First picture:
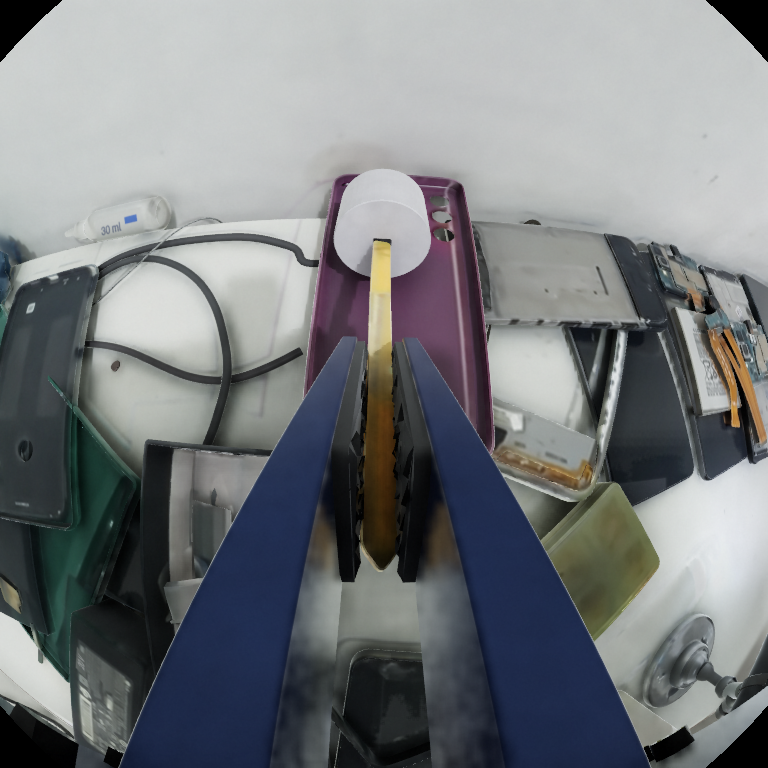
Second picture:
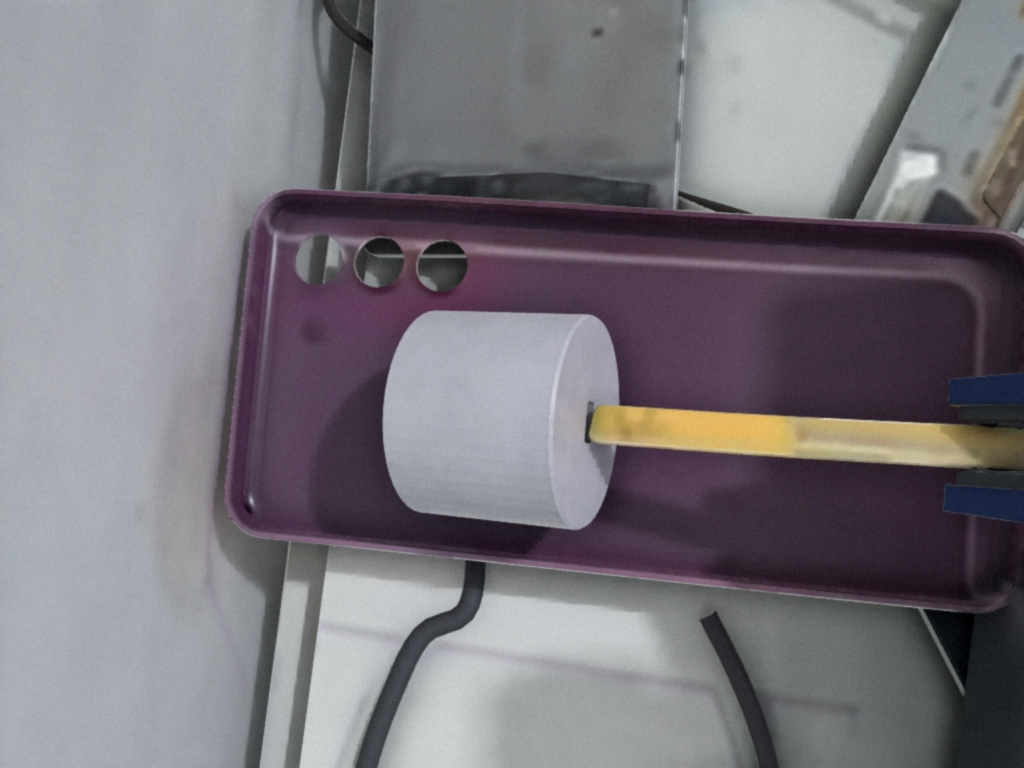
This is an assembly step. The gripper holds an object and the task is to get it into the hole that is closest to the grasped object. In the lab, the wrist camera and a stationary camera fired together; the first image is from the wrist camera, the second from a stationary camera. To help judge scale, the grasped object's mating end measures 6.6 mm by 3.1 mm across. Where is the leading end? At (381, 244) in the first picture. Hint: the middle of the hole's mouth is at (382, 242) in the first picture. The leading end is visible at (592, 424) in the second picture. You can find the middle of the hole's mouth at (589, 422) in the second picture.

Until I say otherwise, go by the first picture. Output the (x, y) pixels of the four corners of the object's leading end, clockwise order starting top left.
(373, 239), (390, 242), (389, 248), (372, 246)

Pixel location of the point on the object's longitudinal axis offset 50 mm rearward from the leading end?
(379, 331)

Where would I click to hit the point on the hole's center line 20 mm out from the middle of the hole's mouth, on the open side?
(381, 275)

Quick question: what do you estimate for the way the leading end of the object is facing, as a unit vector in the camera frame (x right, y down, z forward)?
[0.00, -0.78, 0.63]

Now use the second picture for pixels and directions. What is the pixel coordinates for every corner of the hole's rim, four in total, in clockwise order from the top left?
(587, 400), (594, 402), (590, 443), (584, 442)

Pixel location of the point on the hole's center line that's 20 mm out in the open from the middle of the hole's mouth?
(703, 430)

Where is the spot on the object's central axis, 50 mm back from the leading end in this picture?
(897, 443)

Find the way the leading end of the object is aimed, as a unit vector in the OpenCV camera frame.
[-0.87, -0.04, 0.48]

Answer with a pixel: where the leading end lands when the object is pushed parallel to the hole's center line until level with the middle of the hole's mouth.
(589, 424)

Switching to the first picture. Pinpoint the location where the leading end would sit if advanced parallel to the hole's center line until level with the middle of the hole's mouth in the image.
(381, 243)

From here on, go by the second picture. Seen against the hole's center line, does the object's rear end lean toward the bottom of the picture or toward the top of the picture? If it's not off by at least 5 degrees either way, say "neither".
neither

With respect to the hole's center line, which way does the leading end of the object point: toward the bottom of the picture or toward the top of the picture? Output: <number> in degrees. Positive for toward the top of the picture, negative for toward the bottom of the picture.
0

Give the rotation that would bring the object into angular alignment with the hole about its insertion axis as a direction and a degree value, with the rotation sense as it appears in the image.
anticlockwise 6 deg

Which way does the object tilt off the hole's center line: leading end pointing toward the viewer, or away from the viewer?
Away

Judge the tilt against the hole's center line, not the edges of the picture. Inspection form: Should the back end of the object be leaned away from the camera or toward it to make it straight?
The back end should be leaned 7° away from the camera.

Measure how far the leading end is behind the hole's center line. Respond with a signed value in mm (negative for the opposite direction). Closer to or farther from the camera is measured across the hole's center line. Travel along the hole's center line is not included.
0
